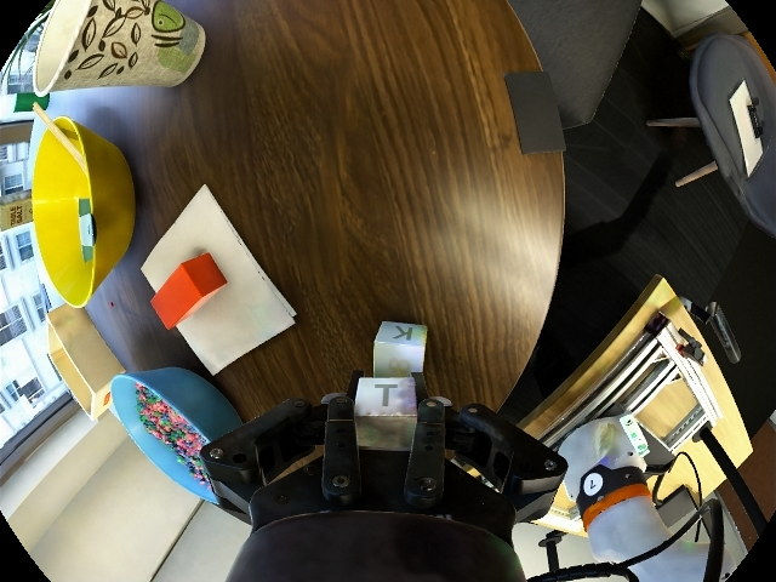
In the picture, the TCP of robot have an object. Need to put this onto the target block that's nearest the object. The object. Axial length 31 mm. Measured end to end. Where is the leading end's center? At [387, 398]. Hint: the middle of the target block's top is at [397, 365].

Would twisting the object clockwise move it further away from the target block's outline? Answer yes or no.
No
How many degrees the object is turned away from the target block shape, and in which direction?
3° counterclockwise
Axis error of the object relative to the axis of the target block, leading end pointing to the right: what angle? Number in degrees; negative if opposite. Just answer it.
-8
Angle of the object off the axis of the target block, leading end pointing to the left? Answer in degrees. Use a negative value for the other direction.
8
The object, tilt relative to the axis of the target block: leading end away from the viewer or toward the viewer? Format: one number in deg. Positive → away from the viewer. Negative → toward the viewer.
3
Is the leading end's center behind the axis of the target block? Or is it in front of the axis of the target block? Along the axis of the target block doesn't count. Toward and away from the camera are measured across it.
Behind
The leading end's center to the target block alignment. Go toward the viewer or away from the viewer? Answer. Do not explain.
Toward
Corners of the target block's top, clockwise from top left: [373, 341], [425, 347], [420, 387], [373, 381]
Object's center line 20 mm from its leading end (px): [385, 422]
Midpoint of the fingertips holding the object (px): [387, 385]
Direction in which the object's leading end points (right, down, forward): [0.03, -0.33, 0.95]
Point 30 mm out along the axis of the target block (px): [389, 398]
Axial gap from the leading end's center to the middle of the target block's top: 19.8 mm
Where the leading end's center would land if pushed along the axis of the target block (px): [392, 377]
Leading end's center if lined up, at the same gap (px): [392, 385]
